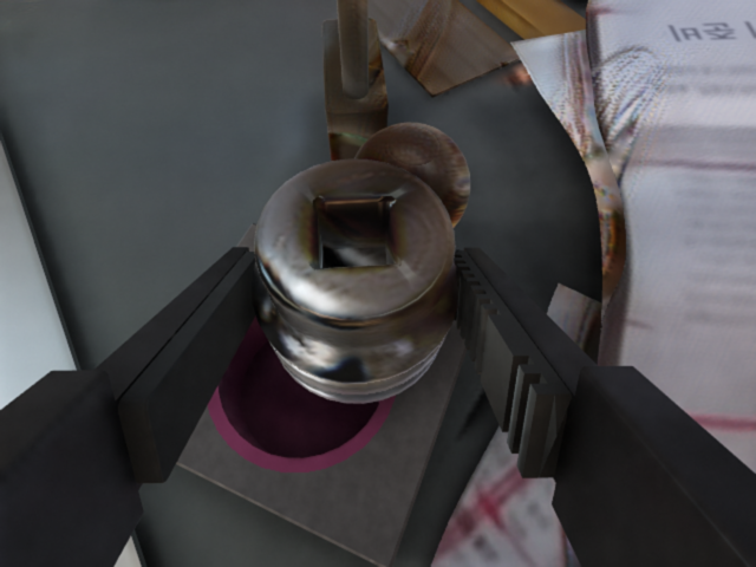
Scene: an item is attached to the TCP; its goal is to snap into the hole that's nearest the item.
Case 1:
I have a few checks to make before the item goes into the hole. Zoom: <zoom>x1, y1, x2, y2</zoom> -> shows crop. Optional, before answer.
<zoom>120, 117, 570, 567</zoom>
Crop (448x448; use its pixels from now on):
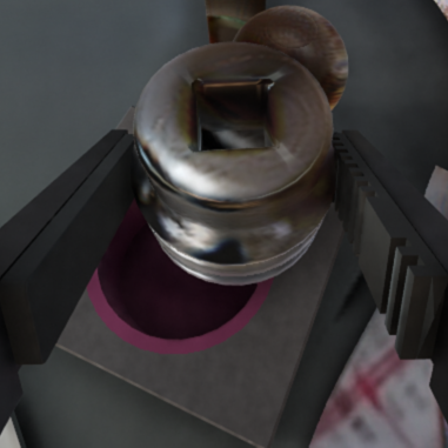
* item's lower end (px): [236, 199]
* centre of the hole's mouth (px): [181, 250]
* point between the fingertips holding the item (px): [235, 156]
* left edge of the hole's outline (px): [97, 273]
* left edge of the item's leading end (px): [150, 221]
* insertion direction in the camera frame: [-0.02, 0.45, 0.89]
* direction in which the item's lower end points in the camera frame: [-0.03, 0.46, 0.89]
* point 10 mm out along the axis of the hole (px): [176, 239]
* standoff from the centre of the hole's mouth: 13 mm
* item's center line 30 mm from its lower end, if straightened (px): [232, 138]

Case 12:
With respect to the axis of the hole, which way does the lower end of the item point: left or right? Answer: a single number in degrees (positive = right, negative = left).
-1

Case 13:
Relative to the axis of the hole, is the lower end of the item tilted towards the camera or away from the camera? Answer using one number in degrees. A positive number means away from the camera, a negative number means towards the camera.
0

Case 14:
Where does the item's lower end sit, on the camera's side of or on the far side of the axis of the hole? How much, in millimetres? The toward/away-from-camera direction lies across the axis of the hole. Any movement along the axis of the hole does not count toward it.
far side, 5 mm
